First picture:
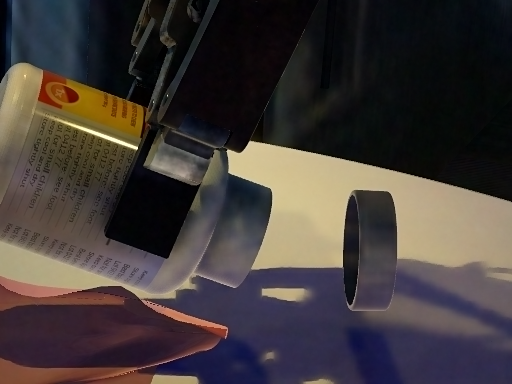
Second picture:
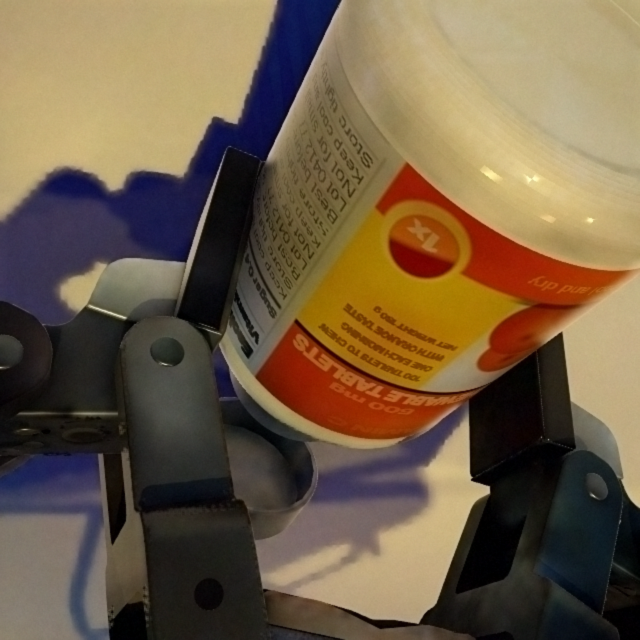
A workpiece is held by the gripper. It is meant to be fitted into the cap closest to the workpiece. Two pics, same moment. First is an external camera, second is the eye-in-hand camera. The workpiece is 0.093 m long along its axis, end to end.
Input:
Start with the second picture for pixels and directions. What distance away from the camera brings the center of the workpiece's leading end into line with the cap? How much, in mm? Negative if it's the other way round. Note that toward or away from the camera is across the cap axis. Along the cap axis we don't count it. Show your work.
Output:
The second picture: leading end at (299, 372), cap at (252, 451)
The first picture: leading end at (251, 237), cap at (351, 250)
Let g be the gap along the axis, d the offset away from the second picture's camera, and s the offset to the right in the second picture
s ≈ -0.5 mm
In the second picture it looks 21.2 mm out along the axis: 0.72 g + 0.69 d = 21.2
In the first picture it looks 32.8 mm out along the axis: 0.99 g + 0.09 d + 0.11 s = 32.8
Solving: g = 33.6 mm, d = -4.3 mm
=> 4.3

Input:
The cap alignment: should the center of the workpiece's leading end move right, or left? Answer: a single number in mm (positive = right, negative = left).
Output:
0.5

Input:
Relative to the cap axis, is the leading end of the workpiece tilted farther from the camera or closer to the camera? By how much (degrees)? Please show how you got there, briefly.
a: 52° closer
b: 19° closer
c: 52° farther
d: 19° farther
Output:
If it were straight, the workpiece would be seen about 54° from end-on
It's seen about 35° from end-on
Its back end leans 54 - 35 = 19° closer to the camera, so its leading end points farther from the camera
=> d
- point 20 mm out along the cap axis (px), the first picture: (291, 248)
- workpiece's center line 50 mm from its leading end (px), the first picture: (108, 186)
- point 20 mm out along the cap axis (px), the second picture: (283, 401)
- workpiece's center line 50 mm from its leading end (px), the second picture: (403, 246)
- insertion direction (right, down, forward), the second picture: [-0.45, 0.73, 0.51]
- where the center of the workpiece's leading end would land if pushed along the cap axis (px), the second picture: (244, 460)
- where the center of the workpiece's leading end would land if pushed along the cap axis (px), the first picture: (352, 240)
